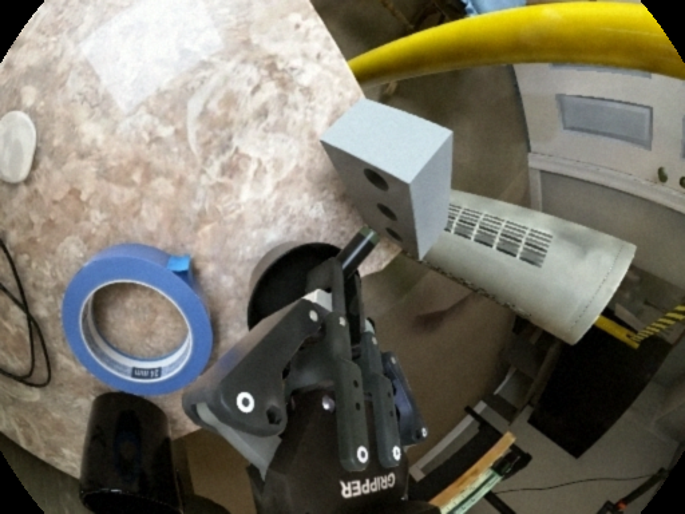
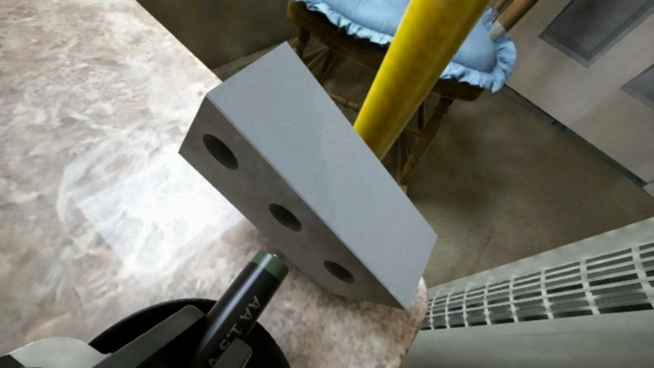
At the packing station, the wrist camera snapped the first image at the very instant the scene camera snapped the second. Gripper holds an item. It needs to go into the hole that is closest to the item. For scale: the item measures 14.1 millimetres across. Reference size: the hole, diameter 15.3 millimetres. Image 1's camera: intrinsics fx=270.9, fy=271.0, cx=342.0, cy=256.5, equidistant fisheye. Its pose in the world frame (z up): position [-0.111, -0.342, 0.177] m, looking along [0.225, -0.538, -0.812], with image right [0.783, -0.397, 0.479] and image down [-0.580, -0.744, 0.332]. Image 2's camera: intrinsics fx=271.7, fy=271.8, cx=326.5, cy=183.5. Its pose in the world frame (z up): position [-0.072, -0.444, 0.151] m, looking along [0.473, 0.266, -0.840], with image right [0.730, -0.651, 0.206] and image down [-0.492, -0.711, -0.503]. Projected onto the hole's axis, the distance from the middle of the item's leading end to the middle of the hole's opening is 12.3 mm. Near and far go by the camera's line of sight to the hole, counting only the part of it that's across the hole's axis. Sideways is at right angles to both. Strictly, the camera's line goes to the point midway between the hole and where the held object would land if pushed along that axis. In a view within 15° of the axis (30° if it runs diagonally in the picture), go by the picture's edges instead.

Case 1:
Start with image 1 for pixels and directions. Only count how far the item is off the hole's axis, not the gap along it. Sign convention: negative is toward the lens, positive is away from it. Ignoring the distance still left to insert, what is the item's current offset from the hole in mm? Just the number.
8.2
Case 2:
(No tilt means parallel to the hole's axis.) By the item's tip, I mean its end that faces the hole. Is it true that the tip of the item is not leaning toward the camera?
No
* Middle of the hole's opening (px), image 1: (386, 212)
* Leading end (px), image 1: (373, 231)
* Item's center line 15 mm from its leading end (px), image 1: (357, 250)
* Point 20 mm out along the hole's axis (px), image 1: (365, 238)
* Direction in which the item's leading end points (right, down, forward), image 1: [0.64, -0.77, 0.03]
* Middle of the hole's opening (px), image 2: (285, 217)
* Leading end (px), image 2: (276, 257)
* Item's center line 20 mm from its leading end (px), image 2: (239, 308)
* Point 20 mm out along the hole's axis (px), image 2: (249, 261)
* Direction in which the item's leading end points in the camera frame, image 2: [0.51, -0.70, 0.51]
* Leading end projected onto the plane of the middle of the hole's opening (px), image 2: (295, 232)
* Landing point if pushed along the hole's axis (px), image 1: (385, 216)
